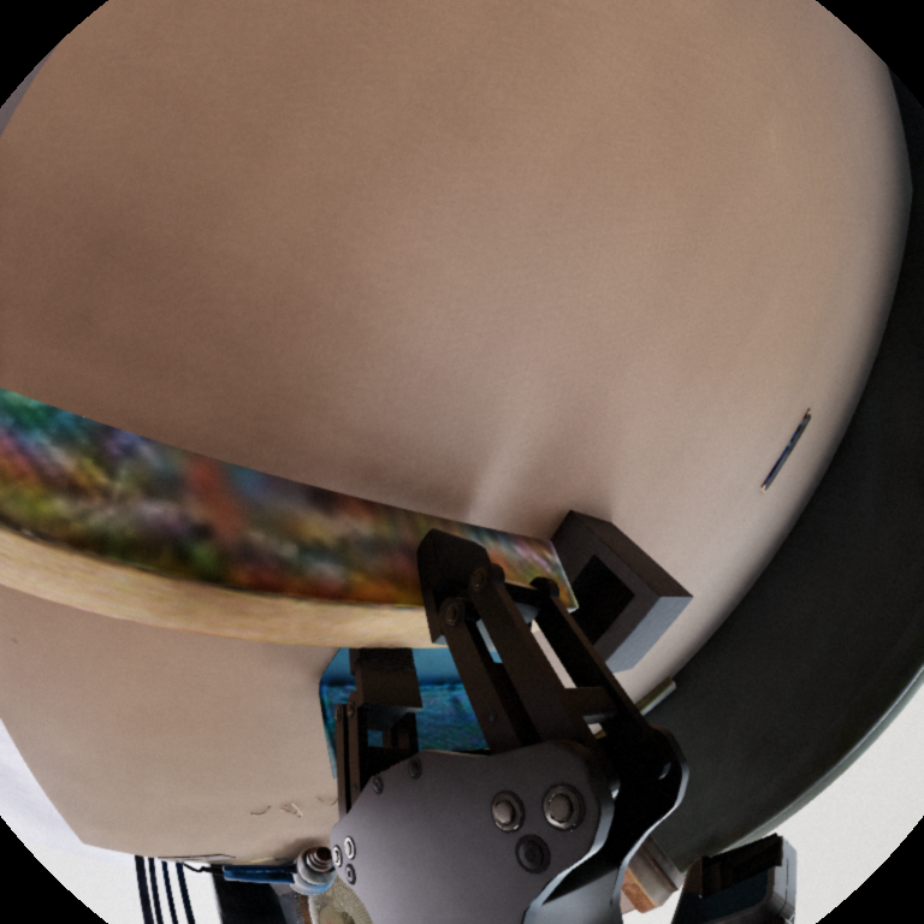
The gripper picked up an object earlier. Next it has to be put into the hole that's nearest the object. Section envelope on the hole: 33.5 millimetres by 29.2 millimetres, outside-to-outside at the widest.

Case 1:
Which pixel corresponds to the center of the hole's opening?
(592, 602)
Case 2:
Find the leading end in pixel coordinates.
(532, 593)
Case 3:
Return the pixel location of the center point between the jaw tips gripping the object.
(410, 584)
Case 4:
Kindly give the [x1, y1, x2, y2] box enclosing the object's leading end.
[492, 540, 579, 643]
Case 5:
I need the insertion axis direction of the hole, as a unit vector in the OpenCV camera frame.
[0.79, 0.27, 0.55]
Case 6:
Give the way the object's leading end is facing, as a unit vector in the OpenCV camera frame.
[0.74, 0.26, 0.62]
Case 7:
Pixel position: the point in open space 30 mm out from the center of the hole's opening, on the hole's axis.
(549, 600)
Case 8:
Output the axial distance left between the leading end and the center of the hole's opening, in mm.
37.9 mm
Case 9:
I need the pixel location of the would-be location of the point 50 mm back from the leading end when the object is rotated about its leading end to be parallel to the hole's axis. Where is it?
(420, 581)
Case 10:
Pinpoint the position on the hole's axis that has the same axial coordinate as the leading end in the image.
(535, 599)
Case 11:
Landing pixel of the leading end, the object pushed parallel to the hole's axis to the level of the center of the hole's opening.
(588, 596)
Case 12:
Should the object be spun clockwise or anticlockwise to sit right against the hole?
anticlockwise
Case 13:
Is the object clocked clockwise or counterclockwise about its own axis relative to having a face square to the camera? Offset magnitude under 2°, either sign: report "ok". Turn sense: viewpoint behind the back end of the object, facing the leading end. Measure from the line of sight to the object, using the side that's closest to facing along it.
Counterclockwise
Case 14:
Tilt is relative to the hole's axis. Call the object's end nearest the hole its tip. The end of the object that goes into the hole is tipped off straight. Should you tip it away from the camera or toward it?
toward
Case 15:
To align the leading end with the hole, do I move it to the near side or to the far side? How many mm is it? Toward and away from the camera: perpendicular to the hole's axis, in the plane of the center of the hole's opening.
Near side, 2.0 mm
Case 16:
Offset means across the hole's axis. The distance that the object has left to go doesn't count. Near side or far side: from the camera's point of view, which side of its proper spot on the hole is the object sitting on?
Far side
